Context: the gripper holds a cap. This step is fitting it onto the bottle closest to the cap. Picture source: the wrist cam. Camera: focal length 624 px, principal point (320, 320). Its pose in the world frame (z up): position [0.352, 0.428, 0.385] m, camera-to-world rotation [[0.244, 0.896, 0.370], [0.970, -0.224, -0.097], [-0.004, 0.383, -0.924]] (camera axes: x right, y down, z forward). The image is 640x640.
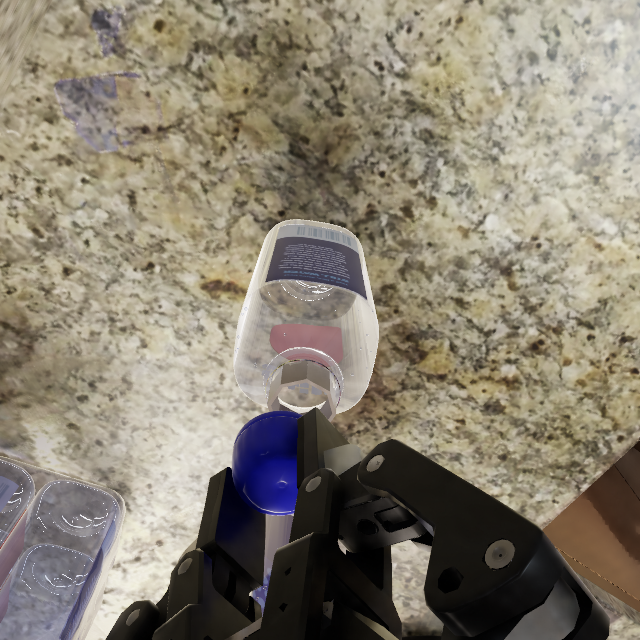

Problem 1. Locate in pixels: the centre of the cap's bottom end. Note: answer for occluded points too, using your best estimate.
(279, 445)
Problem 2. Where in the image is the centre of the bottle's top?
(301, 409)
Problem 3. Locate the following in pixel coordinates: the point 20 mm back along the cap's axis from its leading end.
(281, 485)
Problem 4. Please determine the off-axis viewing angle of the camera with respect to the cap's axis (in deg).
38°
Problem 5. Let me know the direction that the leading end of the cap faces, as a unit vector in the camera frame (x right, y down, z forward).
[-0.10, -0.45, 0.89]
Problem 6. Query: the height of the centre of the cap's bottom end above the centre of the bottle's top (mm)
25.1 mm
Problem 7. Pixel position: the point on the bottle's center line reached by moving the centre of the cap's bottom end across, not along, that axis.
(299, 447)
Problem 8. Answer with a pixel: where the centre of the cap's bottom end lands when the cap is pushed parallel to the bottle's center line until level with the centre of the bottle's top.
(283, 408)
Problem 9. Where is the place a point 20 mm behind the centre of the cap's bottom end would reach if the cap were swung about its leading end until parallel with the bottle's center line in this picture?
(275, 481)
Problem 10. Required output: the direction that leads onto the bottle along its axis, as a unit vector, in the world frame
[0.00, 0.00, -1.00]
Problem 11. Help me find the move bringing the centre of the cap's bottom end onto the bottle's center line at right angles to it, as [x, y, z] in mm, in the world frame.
[2.3, 6.7, 0.0]
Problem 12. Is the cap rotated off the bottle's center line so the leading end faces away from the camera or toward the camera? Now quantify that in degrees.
Toward, 4°
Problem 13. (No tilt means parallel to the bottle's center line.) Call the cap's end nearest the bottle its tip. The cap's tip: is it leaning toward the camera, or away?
toward
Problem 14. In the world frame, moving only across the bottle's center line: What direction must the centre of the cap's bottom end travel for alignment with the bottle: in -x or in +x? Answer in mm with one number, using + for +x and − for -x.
2.3
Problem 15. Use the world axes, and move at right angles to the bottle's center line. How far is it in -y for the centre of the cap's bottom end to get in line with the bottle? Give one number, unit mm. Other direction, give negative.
-6.7
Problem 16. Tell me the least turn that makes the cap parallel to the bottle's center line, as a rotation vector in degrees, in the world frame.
[5, -6, 0]
